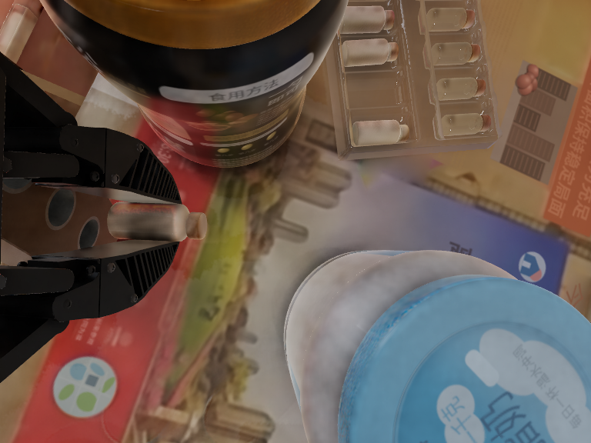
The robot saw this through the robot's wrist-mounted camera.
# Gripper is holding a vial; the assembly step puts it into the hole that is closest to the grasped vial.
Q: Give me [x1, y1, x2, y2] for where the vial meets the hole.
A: [20, 110, 260, 350]
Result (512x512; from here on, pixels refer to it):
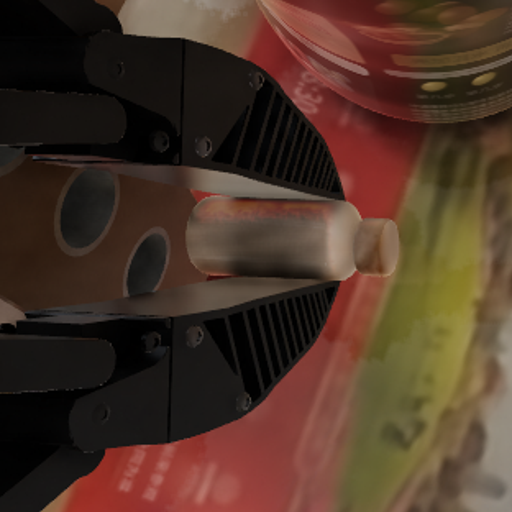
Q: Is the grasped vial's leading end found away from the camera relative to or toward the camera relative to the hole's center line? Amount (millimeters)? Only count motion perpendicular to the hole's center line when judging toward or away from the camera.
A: 0.3 mm away
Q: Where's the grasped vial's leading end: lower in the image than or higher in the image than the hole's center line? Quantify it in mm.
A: 0.0 mm
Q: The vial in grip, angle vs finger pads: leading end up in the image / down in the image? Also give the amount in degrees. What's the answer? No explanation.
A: 0°
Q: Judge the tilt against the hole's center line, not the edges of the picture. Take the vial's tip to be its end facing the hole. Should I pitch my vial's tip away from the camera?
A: No.
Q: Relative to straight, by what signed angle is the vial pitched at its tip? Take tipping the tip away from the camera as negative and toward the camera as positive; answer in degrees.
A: -12°
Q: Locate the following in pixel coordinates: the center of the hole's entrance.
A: (89, 207)
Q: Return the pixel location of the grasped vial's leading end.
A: (207, 235)
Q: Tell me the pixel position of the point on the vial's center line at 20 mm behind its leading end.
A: (281, 238)
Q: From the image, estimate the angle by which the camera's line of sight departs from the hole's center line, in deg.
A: 61
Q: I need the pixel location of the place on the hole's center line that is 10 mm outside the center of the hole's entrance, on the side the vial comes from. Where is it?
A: (129, 216)
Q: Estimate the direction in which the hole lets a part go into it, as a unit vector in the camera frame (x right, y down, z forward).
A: [-0.96, -0.24, -0.11]
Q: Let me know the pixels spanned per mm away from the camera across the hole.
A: 2.3
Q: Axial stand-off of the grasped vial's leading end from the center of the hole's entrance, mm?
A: 29.4 mm
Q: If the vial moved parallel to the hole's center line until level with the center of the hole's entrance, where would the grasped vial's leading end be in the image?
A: (89, 207)
